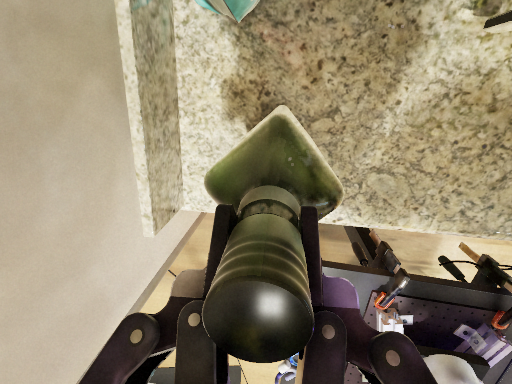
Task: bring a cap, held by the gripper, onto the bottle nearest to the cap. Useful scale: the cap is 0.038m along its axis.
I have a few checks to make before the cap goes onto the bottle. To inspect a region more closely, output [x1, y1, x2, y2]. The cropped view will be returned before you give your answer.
[180, 190, 360, 370]
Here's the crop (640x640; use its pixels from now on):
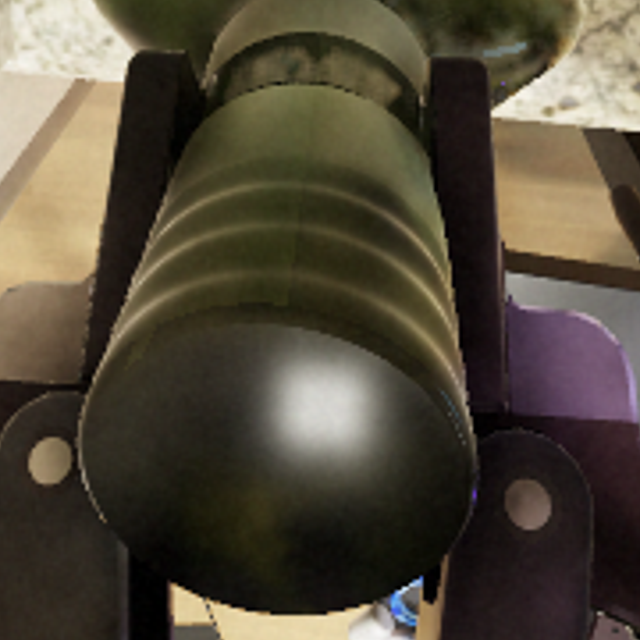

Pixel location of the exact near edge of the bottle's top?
(318, 80)

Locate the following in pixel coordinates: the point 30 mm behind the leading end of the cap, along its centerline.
(281, 400)

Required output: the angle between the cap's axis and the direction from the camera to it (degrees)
32°

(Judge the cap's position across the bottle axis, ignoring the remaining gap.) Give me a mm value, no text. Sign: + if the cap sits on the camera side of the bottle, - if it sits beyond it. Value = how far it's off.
-2

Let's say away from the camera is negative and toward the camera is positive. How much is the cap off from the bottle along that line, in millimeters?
-2 mm

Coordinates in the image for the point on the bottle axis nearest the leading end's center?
(304, 191)

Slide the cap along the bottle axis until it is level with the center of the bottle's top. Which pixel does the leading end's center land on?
(305, 201)

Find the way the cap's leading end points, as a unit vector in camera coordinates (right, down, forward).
[0.10, -0.34, 0.94]

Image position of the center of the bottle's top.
(304, 187)

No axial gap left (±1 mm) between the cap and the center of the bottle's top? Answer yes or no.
Yes

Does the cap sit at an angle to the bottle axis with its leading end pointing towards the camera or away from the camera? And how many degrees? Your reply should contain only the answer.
Away, 1°

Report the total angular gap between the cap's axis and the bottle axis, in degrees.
1°
